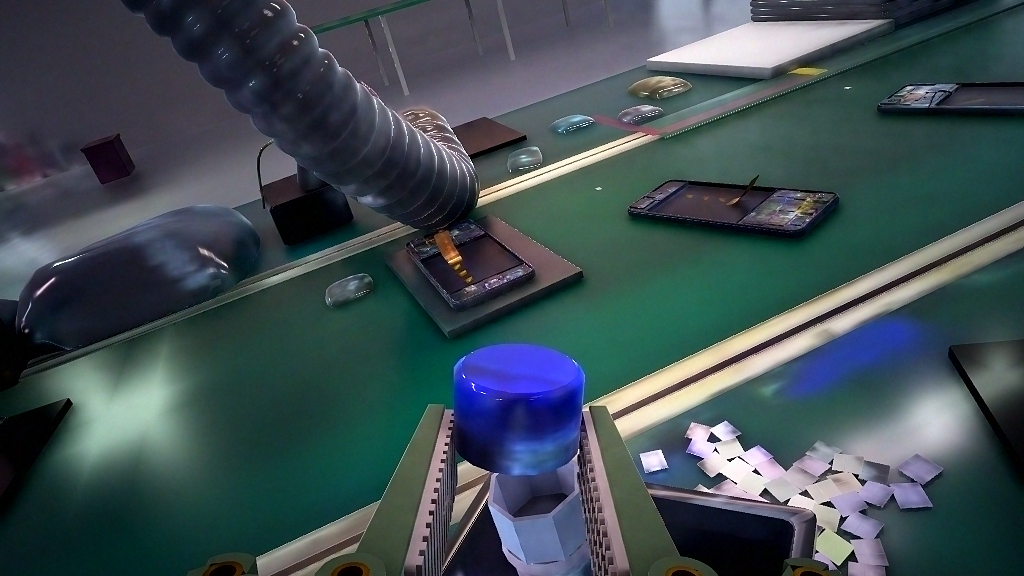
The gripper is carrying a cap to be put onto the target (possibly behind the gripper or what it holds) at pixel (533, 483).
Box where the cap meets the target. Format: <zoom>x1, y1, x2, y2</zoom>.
<zoom>400, 286, 690, 576</zoom>
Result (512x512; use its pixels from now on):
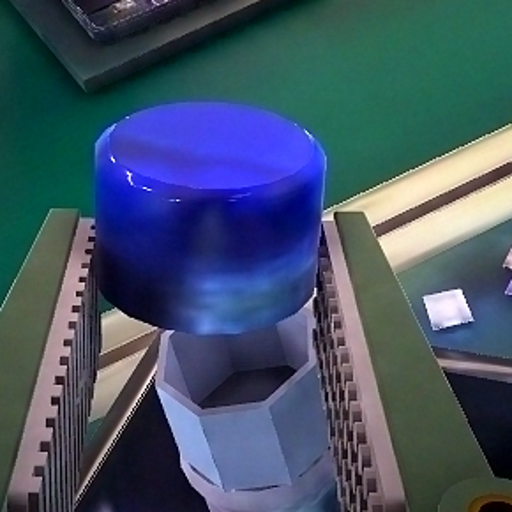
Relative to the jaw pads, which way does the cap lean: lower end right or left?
left
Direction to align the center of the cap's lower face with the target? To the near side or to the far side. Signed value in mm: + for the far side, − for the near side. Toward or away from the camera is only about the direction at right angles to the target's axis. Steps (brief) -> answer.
Lower end at (205, 270), target at (236, 348)
Gap along the axis ≈ 21.1 mm
Pushed straight on, it lands at (236, 368)
Its miss has a component of 19.3 px to the near side
Scale that way ≈ 4.4 px/mm
Offset = 19.3 / 4.4 = 4.4 mm
Final answer: +4.4
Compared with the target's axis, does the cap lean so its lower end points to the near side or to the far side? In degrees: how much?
near side, 7°
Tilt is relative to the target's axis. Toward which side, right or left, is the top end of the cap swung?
right
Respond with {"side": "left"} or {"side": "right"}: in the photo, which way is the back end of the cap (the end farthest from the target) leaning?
{"side": "right"}
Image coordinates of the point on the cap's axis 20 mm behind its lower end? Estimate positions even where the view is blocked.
(210, 151)
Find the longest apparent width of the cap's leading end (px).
223 px
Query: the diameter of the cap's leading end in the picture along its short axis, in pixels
118 px
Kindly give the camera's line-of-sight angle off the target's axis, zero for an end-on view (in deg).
47°
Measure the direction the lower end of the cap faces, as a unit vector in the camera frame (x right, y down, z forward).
[-0.03, 0.95, 0.31]
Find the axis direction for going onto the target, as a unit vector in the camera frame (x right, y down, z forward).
[0.25, 0.86, 0.45]
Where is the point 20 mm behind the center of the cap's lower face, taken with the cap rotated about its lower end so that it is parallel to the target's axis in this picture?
(171, 166)
